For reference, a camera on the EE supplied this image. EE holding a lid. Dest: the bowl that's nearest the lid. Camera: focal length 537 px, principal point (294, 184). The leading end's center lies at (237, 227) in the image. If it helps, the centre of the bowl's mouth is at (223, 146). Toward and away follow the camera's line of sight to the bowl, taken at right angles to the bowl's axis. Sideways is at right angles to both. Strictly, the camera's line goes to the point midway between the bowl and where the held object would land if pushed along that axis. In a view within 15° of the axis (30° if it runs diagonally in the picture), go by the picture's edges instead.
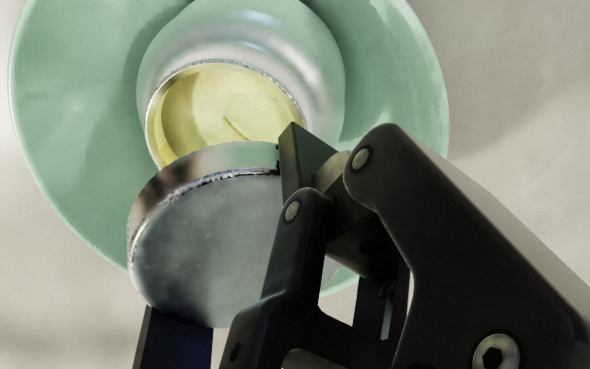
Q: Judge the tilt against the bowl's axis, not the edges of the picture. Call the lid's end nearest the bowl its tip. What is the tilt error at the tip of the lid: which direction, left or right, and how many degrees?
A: Left, 21°
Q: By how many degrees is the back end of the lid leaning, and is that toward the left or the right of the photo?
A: 21°, toward the right.
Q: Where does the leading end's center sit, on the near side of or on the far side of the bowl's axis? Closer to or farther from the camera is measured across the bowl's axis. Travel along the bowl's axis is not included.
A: far side
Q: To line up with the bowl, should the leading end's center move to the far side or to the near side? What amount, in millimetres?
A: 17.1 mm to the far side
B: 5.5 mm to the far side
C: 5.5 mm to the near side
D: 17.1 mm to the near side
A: C
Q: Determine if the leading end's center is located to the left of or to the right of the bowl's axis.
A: right
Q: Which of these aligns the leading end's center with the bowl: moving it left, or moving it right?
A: left
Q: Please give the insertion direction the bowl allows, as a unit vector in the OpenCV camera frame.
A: [0.10, -0.52, 0.85]
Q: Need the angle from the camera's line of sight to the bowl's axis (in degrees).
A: 30 degrees
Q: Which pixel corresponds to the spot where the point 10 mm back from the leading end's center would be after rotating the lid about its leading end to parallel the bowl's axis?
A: (230, 247)
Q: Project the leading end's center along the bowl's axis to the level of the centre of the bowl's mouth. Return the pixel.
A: (254, 174)
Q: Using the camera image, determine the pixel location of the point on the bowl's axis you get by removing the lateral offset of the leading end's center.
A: (199, 196)
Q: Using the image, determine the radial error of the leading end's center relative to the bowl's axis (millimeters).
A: 14.7 mm
